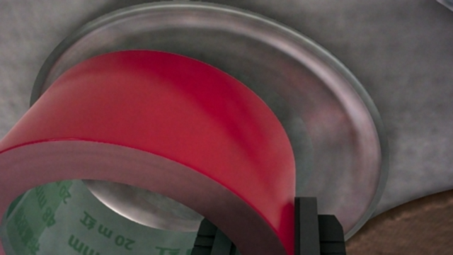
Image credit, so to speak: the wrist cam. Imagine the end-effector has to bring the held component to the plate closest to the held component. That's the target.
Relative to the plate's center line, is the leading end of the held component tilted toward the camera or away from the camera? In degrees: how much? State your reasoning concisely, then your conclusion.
If it were straight, the held component would be seen about 48° from end-on
It's seen about 46° from end-on
Its rear end leans 48 - 46 = 2° toward the camera, so its leading end points away from the camera
=> Away, 2 deg
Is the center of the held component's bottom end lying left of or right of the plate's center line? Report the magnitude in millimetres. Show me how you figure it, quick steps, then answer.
Leading end at (163, 167), plate at (202, 172)
Gap along the axis ≈ 4.4 mm
Pushed straight in, it lands at (166, 160)
Its miss has a component of 37.6 px left
Scale that way ≈ 2.5 px/mm
Offset = 37.6 / 2.5 = 15.0 mm
=> Left, 15.0 mm
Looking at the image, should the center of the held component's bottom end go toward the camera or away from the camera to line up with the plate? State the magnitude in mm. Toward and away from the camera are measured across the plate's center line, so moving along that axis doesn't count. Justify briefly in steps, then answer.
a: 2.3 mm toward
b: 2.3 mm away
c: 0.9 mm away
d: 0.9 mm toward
Leading end at (163, 167), plate at (202, 172)
Gap along the axis ≈ 4.4 mm
Pushed straight in, it lands at (166, 160)
Its miss has a component of 1.5 px toward the camera
Scale that way ≈ 1.73 px/mm
Offset = 1.5 / 1.73 = 0.9 mm
=> c
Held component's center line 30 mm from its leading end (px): (140, 228)
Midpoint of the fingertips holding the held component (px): (271, 232)
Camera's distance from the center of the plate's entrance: 16.8 cm
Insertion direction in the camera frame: [0.14, -0.62, 0.77]
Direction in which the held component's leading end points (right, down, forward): [0.14, -0.60, 0.79]
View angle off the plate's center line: 47 deg
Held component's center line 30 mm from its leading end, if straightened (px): (140, 230)
